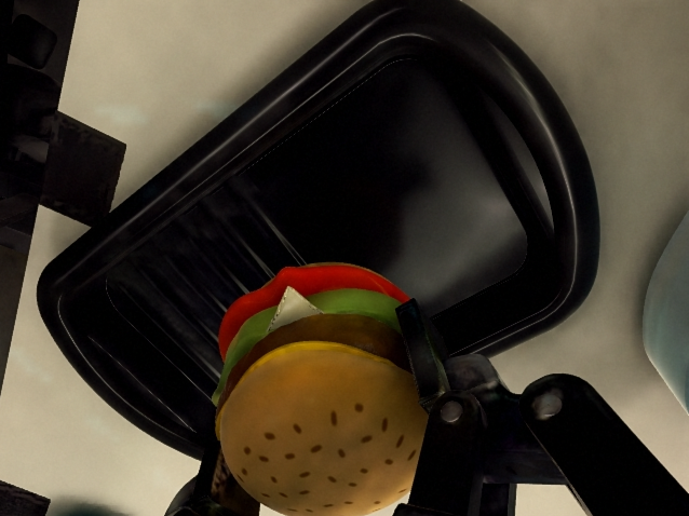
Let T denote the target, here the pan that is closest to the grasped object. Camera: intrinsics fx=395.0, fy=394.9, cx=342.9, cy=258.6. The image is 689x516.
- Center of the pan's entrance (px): x=295, y=302
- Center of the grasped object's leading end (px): x=330, y=332
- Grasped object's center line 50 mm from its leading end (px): x=334, y=449
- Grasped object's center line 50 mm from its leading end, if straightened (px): x=313, y=433
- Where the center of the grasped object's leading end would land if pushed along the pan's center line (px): x=334, y=305
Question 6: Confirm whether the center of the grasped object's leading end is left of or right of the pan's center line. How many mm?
Right, 17.2 mm
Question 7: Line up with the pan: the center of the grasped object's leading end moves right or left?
Left
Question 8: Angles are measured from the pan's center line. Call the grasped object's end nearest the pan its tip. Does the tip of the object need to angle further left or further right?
Further right
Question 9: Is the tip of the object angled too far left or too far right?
Too far left
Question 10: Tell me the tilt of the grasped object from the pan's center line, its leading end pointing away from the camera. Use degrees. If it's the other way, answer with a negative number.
-6
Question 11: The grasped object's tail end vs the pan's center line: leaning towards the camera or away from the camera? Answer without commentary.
Away
